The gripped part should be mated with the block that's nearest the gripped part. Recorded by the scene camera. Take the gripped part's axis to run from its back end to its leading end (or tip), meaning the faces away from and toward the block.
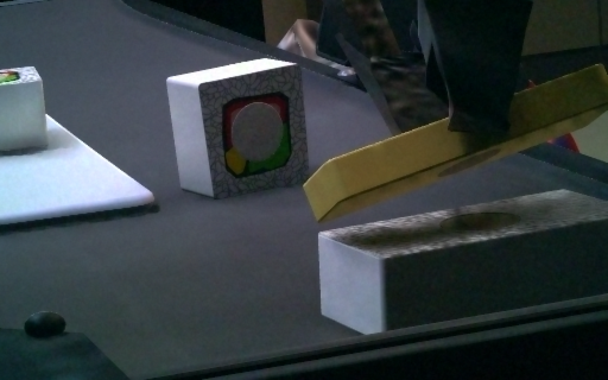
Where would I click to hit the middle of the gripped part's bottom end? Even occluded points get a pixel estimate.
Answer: (469, 163)
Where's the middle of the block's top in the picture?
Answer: (478, 221)
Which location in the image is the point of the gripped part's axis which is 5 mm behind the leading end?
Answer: (461, 144)
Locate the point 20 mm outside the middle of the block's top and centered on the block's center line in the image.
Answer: (473, 140)
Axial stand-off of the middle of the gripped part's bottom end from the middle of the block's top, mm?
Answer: 15 mm
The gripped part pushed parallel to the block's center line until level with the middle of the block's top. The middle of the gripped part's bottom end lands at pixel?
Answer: (473, 222)
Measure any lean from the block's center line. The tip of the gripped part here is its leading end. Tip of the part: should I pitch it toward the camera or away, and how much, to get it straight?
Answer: Away, 18°
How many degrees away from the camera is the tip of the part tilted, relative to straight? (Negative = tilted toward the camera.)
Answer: -18°
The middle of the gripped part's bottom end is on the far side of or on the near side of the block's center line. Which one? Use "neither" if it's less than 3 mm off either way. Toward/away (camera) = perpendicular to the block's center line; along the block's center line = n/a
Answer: neither
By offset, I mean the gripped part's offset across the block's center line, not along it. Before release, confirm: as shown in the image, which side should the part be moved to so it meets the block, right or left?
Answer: Right
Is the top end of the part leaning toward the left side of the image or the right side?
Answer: Left side
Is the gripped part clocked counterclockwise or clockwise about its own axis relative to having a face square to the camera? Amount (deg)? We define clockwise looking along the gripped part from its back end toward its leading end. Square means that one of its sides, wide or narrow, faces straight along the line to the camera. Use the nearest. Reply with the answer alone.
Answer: counterclockwise, 21 degrees
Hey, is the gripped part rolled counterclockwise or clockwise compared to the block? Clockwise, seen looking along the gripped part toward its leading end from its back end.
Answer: clockwise
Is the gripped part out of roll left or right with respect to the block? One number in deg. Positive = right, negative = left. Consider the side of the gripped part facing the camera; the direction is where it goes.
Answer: -5
